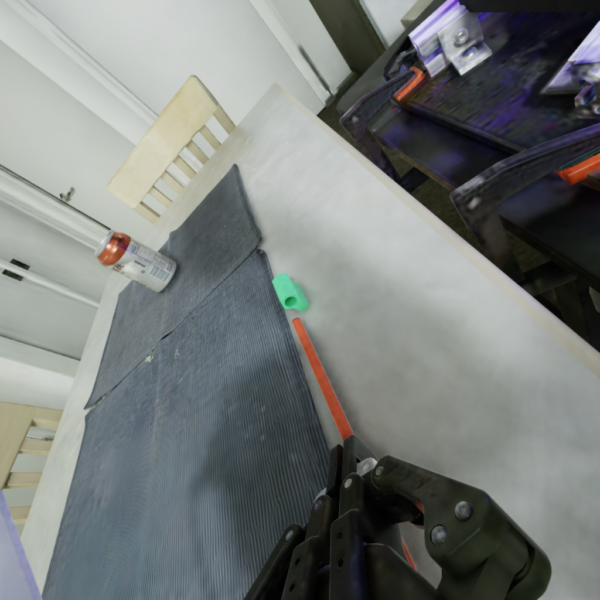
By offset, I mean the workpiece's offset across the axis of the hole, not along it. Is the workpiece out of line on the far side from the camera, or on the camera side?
On the far side from the camera, 5.4 mm.

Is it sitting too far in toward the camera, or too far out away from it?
Too far out away from it

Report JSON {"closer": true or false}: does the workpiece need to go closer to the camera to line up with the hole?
{"closer": true}

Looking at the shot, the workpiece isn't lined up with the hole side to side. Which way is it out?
Left

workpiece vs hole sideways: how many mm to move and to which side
2.4 mm, right
